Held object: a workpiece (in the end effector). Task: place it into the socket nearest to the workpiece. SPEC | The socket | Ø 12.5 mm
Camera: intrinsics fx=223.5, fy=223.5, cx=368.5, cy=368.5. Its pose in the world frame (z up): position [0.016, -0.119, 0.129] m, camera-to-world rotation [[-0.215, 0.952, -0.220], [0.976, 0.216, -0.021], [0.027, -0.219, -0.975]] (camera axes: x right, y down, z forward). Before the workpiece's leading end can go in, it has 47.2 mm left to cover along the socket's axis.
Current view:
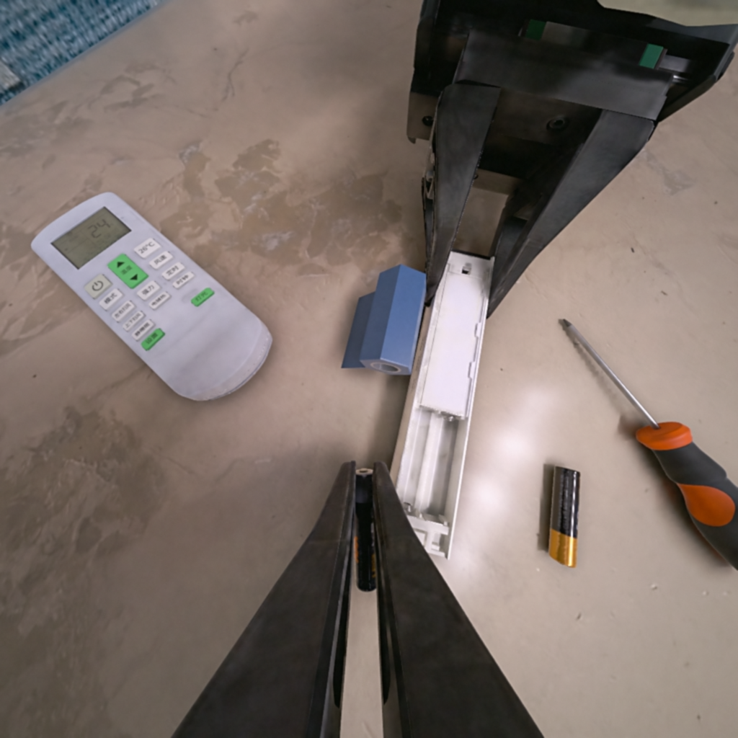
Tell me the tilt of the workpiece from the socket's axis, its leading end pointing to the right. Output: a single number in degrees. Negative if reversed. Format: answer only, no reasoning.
-15
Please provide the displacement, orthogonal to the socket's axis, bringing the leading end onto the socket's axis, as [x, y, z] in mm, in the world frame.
[0.0, 0.0, 4.9]
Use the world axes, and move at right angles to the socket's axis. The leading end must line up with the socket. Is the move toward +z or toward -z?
+z
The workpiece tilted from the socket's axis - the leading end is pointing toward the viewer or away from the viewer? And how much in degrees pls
toward, 2 degrees
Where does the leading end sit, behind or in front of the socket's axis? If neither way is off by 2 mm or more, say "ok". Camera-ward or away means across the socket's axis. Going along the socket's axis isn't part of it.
behind
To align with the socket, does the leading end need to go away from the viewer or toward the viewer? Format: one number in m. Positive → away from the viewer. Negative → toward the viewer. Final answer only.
-0.0049
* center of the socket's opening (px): (385, 367)
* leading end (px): (363, 469)
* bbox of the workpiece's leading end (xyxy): [352, 466, 374, 472]
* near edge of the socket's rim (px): (386, 364)
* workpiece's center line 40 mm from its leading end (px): (367, 571)
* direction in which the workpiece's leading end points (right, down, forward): [-0.04, -0.98, 0.20]
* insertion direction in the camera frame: [0.22, -0.95, 0.22]
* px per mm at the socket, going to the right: 2.1
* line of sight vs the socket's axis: 76 degrees
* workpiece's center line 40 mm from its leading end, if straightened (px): (342, 570)
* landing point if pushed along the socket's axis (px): (384, 369)
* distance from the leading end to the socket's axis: 0.0049 m
